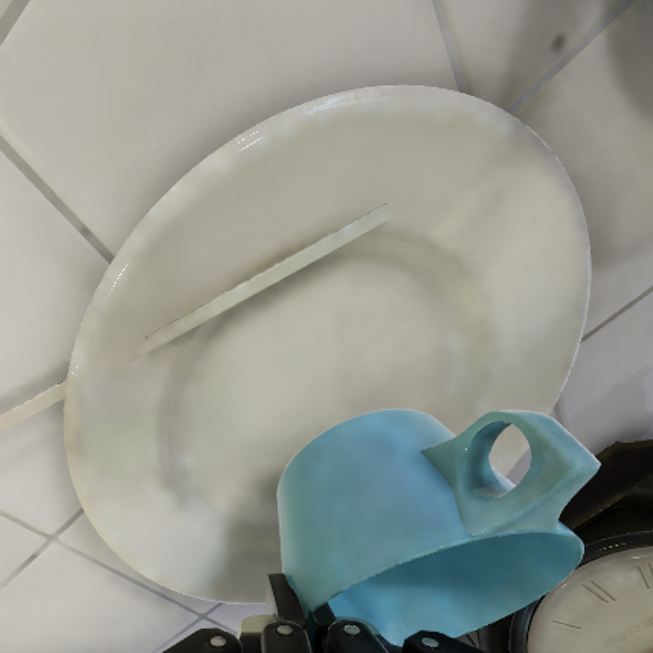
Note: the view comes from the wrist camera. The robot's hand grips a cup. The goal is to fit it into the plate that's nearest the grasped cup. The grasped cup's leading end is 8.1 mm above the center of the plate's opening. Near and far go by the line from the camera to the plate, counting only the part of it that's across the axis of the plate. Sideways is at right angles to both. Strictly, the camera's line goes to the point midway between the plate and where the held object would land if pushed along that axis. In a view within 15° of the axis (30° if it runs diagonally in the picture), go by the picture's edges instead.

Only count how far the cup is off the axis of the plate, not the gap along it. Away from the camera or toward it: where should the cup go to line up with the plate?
Toward it
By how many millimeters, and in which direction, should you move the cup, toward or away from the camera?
13.9 mm toward the camera
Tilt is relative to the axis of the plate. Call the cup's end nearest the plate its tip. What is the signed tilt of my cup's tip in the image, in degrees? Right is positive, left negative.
10°
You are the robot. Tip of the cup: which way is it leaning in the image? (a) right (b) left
a
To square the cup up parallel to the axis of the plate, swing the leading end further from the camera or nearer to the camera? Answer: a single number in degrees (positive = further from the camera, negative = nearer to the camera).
9
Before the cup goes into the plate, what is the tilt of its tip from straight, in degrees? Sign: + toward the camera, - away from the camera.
+9°
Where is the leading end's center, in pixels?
(357, 470)
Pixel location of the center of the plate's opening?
(334, 441)
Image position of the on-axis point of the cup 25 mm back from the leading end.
(381, 519)
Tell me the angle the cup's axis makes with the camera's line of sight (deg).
56
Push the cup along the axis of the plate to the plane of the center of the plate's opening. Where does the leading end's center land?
(349, 459)
